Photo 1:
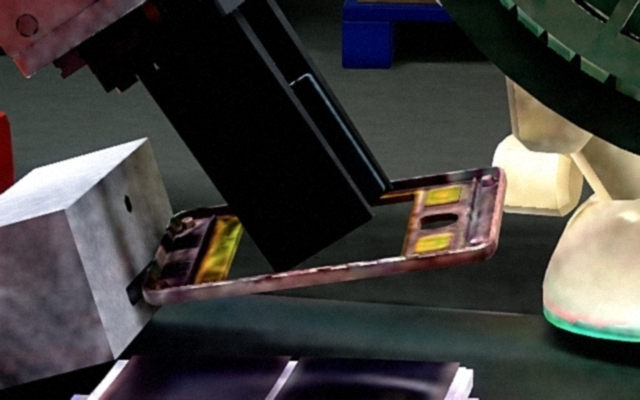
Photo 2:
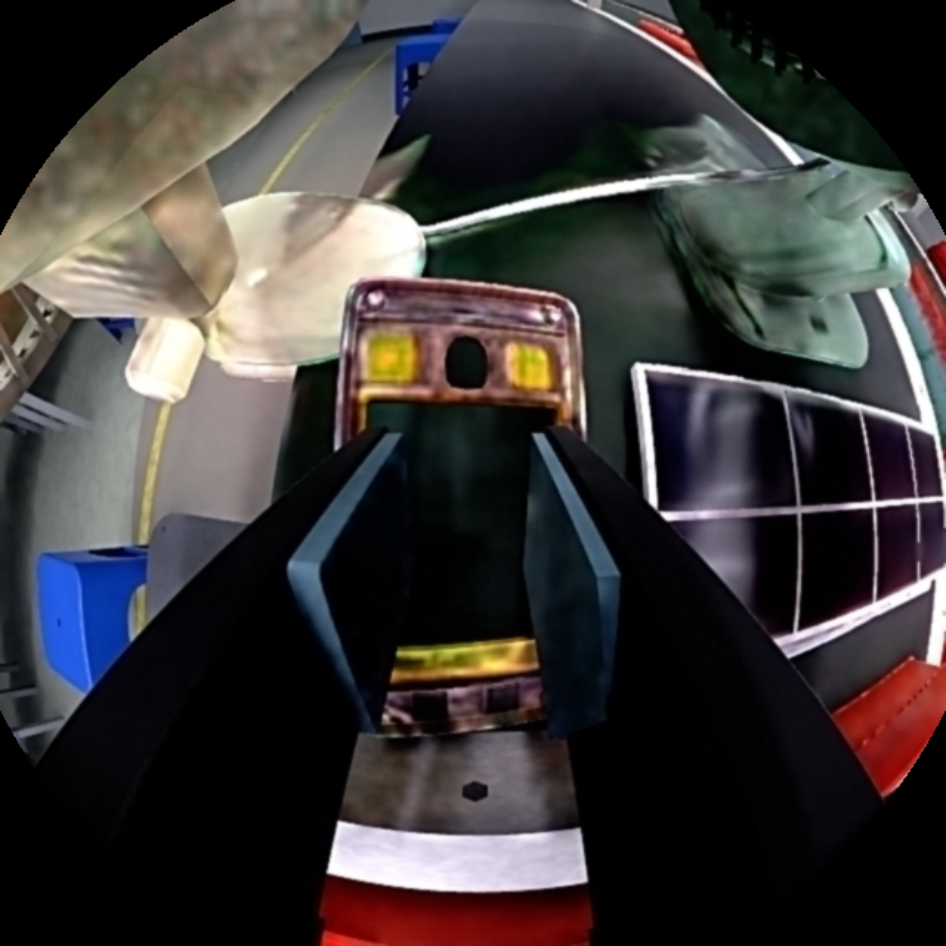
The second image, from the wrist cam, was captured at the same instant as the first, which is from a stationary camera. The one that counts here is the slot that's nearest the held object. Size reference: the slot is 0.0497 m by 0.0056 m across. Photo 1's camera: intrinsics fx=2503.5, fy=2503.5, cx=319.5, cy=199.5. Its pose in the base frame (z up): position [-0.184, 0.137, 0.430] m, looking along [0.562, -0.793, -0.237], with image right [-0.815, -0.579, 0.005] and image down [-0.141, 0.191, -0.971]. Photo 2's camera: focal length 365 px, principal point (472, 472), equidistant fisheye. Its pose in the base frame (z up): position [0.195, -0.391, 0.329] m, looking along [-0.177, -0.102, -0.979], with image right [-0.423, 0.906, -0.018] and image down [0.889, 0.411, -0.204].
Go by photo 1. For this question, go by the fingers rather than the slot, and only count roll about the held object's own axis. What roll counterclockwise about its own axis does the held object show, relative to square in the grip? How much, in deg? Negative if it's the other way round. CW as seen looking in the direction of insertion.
13
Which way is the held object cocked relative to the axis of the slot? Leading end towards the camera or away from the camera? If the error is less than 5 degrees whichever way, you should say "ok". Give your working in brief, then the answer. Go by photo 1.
If it were straight, the held object would be seen about 73° from end-on
It's seen about 74° from end-on
Its rear end leans 74 - 73 = 1° away from the camera, so its leading end points towards the camera
Answer: ok
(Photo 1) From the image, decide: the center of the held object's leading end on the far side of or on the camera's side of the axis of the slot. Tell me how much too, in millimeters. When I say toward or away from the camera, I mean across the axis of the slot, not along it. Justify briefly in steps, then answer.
Photo 1: leading end at (157, 259), slot at (151, 273)
Photo 2: leading end at (467, 726), slot at (476, 724)
Let g be the gap along the axis, d the offset away from photo 1's camera, and s the offset downward in photo 1
s ≈ -3.4 mm
In photo 1 it looks 2.8 mm out along the axis: 0.95 g + 0.3 d = 2.8
In photo 2 it looks -1.9 mm across the axis (right is positive): -0.98 d + 0.2 s = -1.9
Solving: g = 2.6 mm, d = 1.2 mm
Answer: far side, 1.2 mm
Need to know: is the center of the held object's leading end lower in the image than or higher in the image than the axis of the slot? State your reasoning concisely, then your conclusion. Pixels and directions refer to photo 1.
Leading end at (157, 259), slot at (151, 273)
Gap along the axis ≈ 2.6 mm
Pushed straight in, it lands at (149, 261)
Its miss has a component of 12.4 px up in the image
Scale that way ≈ 3.66 px/mm
Offset = 12.4 / 3.66 = 3.4 mm
Answer: higher
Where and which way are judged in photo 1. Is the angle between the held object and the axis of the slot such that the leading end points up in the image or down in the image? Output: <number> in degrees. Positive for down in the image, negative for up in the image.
-7
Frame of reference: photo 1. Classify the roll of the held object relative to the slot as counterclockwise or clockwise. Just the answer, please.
counterclockwise
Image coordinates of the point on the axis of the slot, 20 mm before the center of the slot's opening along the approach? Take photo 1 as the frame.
(219, 255)
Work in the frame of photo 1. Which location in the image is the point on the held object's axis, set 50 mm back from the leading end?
(335, 234)
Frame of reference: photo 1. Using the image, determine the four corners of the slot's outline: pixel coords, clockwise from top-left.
(169, 241), (175, 260), (132, 308), (125, 288)
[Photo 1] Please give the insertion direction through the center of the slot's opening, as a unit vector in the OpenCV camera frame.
[-0.94, 0.25, 0.23]
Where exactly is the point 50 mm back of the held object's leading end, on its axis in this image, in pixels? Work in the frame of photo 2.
(466, 507)
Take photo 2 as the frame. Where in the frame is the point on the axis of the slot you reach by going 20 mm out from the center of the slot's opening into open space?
(475, 659)
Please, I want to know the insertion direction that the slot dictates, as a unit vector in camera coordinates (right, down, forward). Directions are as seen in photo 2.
[0.01, 0.99, 0.11]
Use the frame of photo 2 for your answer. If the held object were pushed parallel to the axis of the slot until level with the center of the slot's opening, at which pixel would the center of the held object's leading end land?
(468, 733)
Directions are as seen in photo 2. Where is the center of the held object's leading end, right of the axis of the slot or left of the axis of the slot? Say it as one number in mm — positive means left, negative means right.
1.9
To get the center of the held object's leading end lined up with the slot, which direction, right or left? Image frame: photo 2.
right
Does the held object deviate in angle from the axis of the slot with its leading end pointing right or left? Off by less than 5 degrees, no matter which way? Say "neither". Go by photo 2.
neither
